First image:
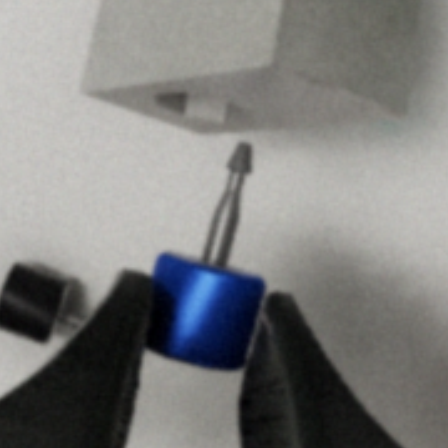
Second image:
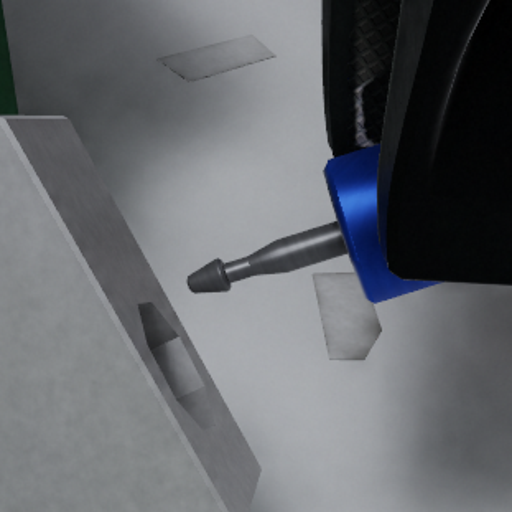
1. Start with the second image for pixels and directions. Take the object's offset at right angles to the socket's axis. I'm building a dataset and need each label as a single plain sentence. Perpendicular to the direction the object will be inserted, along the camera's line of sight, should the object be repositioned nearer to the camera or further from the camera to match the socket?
It should be repositioned nearer to the camera.

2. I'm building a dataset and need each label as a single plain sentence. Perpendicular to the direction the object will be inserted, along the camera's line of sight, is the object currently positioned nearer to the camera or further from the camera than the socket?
It is positioned further from the camera.

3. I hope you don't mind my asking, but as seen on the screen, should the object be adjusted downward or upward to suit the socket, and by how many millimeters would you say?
Downward, 7.8 mm

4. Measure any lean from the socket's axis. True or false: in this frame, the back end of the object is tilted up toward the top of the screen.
False

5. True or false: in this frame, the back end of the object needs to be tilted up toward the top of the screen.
True
